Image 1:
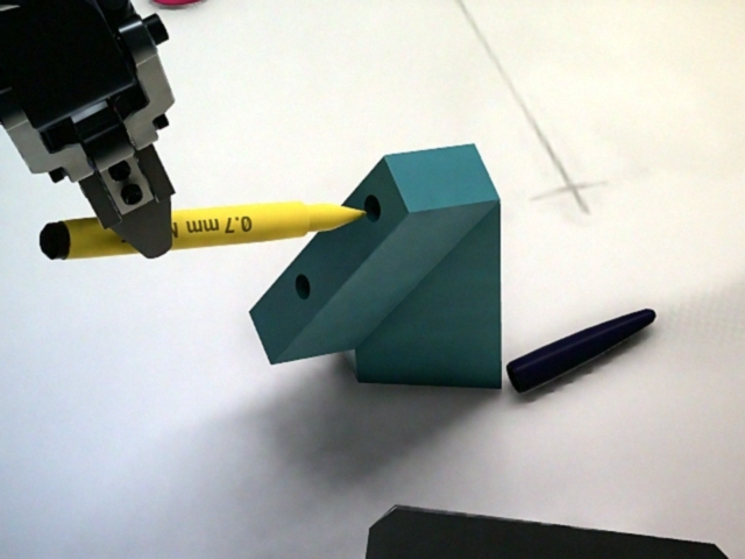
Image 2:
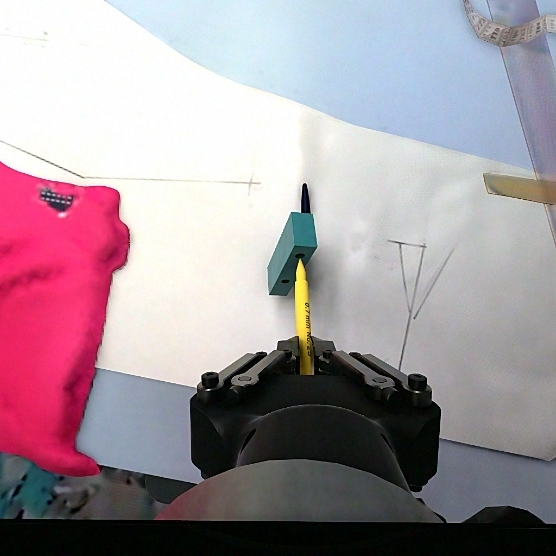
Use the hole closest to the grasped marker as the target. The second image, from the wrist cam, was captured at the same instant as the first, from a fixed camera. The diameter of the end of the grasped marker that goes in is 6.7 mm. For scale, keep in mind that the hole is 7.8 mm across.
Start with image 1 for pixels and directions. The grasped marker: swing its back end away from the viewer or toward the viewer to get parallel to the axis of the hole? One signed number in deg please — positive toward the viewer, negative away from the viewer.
1
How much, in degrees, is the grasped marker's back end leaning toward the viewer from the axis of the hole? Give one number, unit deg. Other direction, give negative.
-1
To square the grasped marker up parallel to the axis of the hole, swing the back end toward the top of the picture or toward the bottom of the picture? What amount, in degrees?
3° down
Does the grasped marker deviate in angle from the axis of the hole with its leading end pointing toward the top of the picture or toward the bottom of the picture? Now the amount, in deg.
3° down
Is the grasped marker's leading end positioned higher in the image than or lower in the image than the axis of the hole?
lower
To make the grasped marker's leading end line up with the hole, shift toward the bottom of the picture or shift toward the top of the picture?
up
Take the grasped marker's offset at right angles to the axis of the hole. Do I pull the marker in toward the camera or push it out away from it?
Pull it in toward the camera, 1.2 mm.
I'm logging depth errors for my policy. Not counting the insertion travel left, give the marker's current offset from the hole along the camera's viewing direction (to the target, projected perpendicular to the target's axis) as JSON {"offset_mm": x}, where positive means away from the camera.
{"offset_mm": 1.2}
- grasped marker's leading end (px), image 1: (366, 213)
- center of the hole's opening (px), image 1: (372, 208)
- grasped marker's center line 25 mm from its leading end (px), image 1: (290, 220)
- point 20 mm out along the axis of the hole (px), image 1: (313, 217)
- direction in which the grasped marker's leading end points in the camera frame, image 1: [0.83, -0.09, 0.55]
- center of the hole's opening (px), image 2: (300, 255)
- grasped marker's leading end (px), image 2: (300, 258)
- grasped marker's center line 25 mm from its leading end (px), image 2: (301, 286)
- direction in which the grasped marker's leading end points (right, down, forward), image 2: [-0.01, -0.88, 0.47]
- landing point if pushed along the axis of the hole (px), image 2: (300, 256)
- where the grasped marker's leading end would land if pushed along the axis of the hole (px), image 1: (370, 212)
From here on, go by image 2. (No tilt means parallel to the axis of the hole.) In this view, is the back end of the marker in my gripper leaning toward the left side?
Yes
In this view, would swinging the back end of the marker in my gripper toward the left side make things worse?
Yes
